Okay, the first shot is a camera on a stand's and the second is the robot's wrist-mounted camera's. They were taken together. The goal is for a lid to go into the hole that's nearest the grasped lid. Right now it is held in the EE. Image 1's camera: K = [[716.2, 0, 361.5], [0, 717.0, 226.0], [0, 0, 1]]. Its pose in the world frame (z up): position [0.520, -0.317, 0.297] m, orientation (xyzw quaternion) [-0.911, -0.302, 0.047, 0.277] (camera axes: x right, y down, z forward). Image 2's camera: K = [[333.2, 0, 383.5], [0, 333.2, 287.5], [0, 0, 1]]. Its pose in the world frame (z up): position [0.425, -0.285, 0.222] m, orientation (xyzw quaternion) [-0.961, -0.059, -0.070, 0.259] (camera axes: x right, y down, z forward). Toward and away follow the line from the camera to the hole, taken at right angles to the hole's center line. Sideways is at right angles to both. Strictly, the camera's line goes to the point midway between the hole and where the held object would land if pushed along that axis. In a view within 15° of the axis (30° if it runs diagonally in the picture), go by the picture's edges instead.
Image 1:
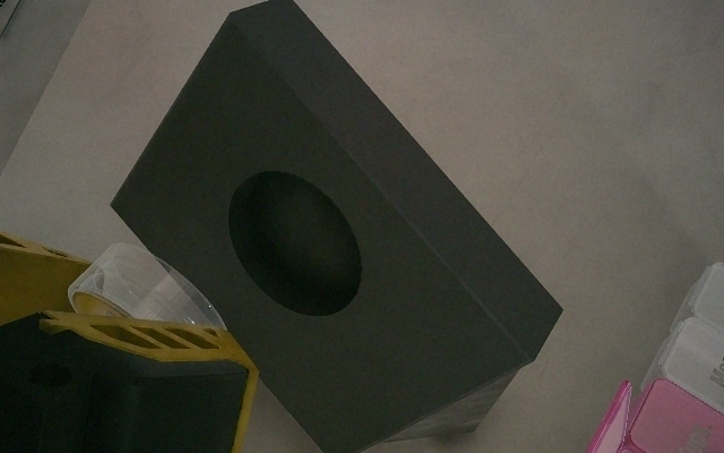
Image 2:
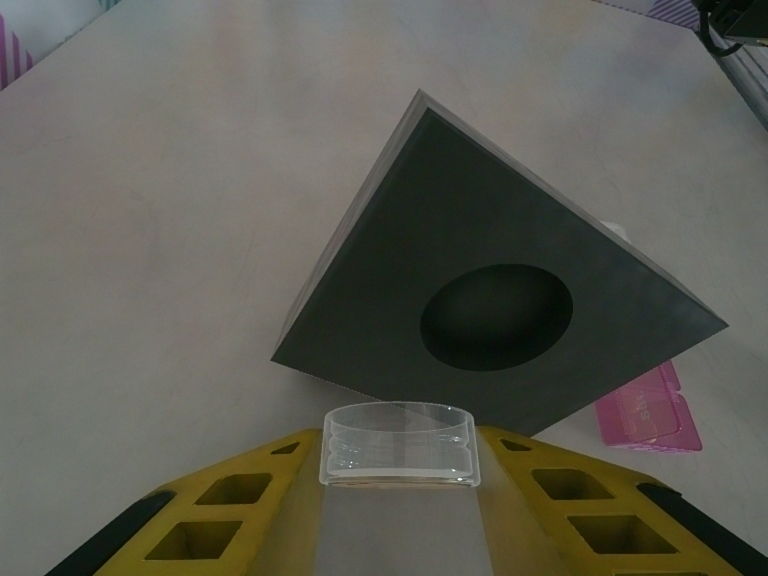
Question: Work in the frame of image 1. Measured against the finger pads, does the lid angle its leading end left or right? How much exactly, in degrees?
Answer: 1° right

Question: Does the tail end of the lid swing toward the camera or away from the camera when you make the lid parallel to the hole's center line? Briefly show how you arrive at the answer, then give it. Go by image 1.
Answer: If it were straight, the lid would be seen about 57° from end-on
It's seen about 72° from end-on
Its tail end leans 72 - 57 = 15° away from the camera, so its leading end points toward the camera
Final answer: Toward

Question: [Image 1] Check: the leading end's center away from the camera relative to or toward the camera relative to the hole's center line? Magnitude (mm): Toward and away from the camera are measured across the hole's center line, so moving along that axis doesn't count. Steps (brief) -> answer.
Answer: Image 1: leading end at [168, 298], hole at [291, 246]
Image 2: leading end at [398, 419], hole at [494, 325]
Let g be the gap along the axis, d the offset away from image 1's camera, and s the offset downward in image 1
s ≈ -7.8 mm
In image 1 it looks 32.8 mm out along the axis: 0.73 g + 0.68 d + 0.02 s = 32.8
In image 2 it looks -31.2 mm across the axis (right is positive): -0.89 d + 0.46 s = -31.2
Solving: g = 16.2 mm, d = 31.0 mm
Final answer: 31.0 mm away
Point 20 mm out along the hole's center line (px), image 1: [240, 286]
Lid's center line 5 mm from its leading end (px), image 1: [155, 312]
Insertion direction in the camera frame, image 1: [0.51, -0.43, 0.75]
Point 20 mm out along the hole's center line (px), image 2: [516, 389]
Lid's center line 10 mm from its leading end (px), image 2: [398, 461]
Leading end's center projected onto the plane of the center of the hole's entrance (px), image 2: [397, 370]
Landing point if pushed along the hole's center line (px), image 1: [210, 268]

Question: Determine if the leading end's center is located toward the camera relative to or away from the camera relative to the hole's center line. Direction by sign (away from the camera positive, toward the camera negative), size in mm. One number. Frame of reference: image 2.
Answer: 13.9

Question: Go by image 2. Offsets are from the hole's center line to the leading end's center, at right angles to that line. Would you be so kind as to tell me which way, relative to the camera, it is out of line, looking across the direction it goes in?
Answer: Away from the camera
